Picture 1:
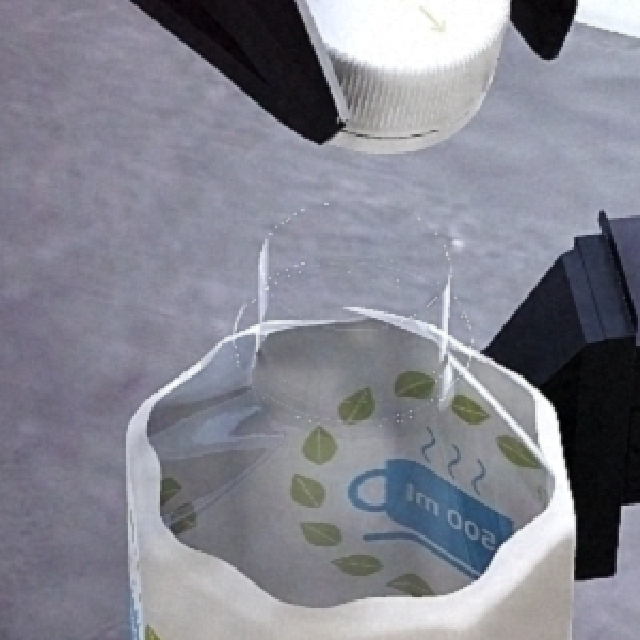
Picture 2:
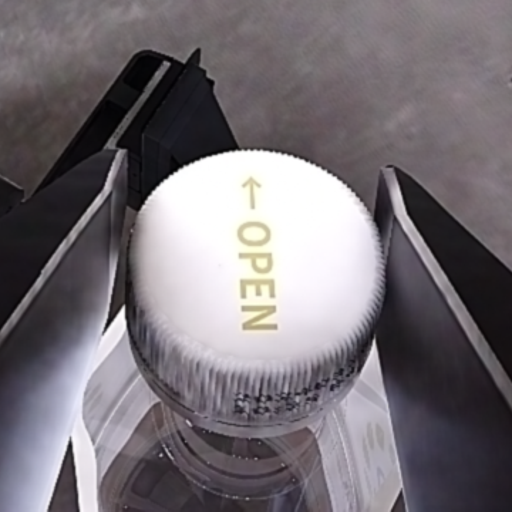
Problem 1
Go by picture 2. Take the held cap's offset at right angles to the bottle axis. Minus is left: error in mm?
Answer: -2.5 mm

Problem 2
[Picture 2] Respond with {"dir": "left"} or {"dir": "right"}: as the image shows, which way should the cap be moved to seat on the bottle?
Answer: {"dir": "right"}

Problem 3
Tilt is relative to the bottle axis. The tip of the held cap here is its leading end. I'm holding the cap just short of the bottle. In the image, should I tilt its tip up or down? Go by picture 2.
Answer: Up

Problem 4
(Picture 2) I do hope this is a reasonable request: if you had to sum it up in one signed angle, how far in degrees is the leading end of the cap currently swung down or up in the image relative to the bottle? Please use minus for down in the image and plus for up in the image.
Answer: -14°

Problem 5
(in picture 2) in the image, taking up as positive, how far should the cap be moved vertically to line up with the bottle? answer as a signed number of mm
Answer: +1.5 mm

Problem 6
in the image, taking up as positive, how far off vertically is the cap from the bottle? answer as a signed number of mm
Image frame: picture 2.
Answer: -1.5 mm

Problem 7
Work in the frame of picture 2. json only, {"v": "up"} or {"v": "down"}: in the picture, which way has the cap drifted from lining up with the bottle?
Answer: {"v": "down"}
